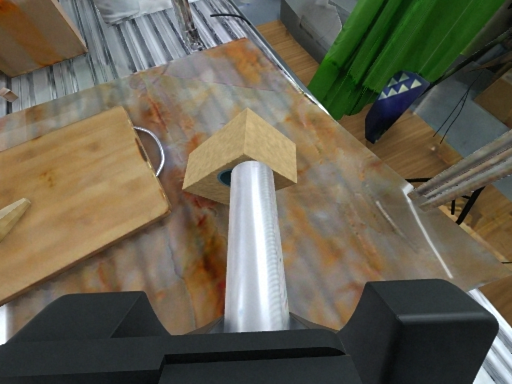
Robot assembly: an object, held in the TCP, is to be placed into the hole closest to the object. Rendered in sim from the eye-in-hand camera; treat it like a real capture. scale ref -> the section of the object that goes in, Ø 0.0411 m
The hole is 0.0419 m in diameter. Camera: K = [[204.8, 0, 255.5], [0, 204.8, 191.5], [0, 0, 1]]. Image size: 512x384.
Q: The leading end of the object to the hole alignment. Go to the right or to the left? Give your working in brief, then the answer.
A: Leading end at (252, 174), hole at (239, 179)
Gap along the axis ≈ 6.5 mm
Pushed straight in, it lands at (252, 169)
Its miss has a component of 12.6 px to the right
Scale that way ≈ 0.95 px/mm
Offset = 12.6 / 0.95 = 13.3 mm
=> Left

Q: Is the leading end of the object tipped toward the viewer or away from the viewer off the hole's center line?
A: Away

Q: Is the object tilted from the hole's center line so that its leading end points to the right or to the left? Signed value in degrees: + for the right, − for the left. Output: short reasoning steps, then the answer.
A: Leading end at (252, 174)
50 mm back along its center line: (253, 219)
If it were straight, that would be at (249, 224)
The difference has a component of 3.7 px to the right
At about 1.15 px/mm, that's 3.7 / 1.15 = 3.2 mm
Its tail end leans asin(3.2 / 50) = 4° that way, so its leading end points to the left
=> -4
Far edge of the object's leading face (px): (250, 187)
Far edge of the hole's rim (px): (238, 187)
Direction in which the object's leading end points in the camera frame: [-0.04, -0.81, 0.58]
